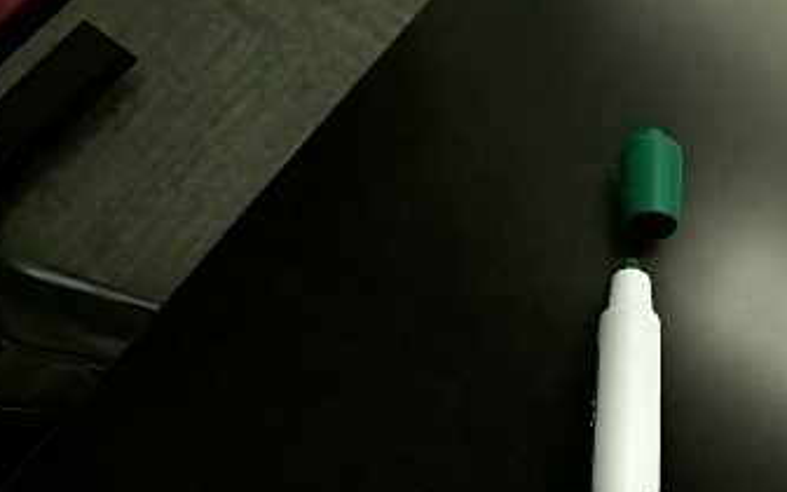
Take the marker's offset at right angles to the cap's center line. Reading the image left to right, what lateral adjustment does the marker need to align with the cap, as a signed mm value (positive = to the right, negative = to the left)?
+5.4 mm
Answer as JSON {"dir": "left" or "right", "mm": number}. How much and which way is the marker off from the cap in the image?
{"dir": "left", "mm": 5.4}
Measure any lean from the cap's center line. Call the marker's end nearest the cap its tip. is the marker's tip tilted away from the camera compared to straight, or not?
yes
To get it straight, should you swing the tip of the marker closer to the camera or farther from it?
closer
